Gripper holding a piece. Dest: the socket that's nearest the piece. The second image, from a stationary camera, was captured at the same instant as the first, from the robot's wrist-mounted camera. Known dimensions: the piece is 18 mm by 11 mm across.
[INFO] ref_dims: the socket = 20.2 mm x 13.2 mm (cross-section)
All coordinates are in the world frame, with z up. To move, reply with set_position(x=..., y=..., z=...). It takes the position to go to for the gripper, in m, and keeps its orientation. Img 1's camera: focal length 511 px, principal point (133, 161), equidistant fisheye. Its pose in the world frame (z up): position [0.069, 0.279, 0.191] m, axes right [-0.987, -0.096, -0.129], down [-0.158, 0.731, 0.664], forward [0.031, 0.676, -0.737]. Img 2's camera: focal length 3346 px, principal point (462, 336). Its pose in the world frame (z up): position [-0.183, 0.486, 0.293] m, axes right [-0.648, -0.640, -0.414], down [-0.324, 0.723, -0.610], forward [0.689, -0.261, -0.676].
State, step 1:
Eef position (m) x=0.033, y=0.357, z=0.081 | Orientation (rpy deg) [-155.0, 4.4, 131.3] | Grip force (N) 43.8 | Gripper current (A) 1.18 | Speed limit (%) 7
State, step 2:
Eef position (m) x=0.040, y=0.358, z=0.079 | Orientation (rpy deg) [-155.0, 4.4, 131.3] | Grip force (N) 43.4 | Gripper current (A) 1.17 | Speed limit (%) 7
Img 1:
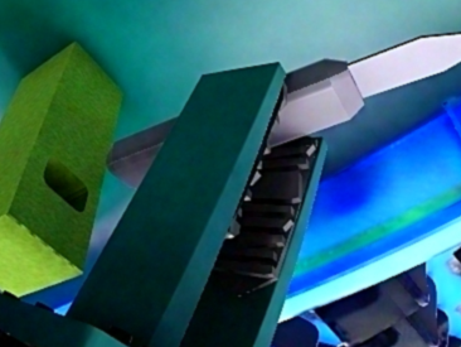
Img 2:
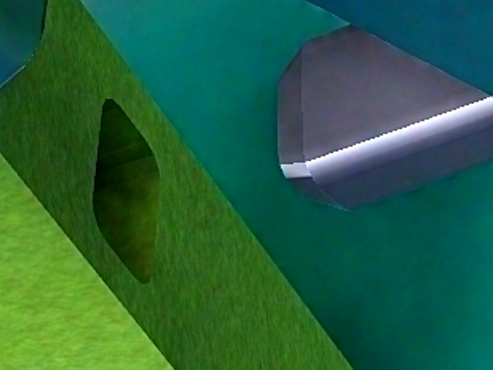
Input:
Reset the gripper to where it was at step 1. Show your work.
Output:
Now at x=0.040, y=0.358, z=0.079
Move by x=-0.007, y=-0.001, z=0.002
x: 0.040 - 0.007 = 0.033
y: 0.358 - 0.001 = 0.357
z: 0.079 + 0.002 = 0.081
Final answer: set_position(x=0.033, y=0.357, z=0.081)
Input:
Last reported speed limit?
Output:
7%
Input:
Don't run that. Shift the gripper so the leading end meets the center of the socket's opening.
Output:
set_position(x=0.058, y=0.371, z=0.077)
